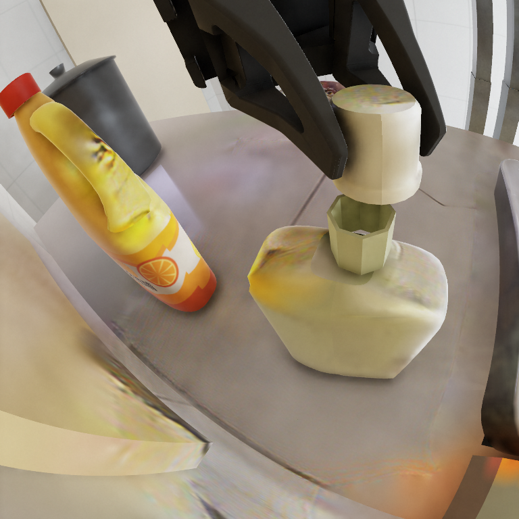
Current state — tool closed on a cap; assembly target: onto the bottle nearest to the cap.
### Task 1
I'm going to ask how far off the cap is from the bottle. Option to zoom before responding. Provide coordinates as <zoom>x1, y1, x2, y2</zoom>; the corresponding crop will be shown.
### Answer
<zoom>280, 50, 490, 260</zoom>
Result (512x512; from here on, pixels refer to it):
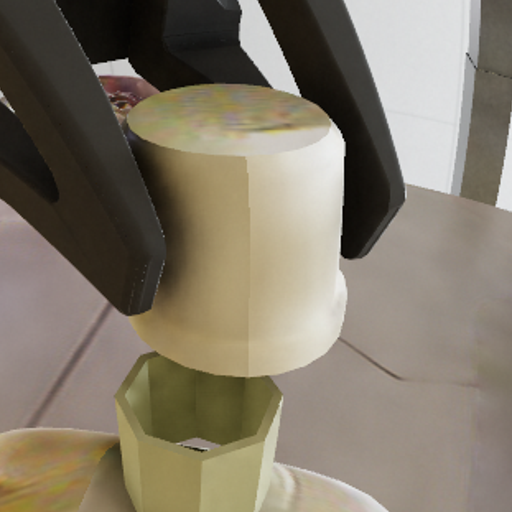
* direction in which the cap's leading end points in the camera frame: [0.29, 0.57, 0.77]
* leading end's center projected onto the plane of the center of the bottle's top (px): (232, 370)
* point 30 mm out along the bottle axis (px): (192, 205)
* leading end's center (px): (234, 300)
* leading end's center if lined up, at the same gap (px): (198, 324)
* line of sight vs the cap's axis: 53.0 deg
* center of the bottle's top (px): (198, 394)
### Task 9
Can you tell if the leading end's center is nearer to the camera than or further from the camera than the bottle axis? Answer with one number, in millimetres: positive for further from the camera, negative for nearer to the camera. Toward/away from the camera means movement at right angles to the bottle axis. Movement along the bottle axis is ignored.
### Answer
5.6
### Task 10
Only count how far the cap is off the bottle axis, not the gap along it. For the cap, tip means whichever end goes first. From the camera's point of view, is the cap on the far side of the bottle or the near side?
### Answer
The far side
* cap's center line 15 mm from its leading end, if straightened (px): (233, 201)
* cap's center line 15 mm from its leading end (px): (233, 202)
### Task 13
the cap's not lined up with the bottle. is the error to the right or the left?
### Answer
to the right
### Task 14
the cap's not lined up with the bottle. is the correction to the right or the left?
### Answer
to the left
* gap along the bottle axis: 12.7 mm
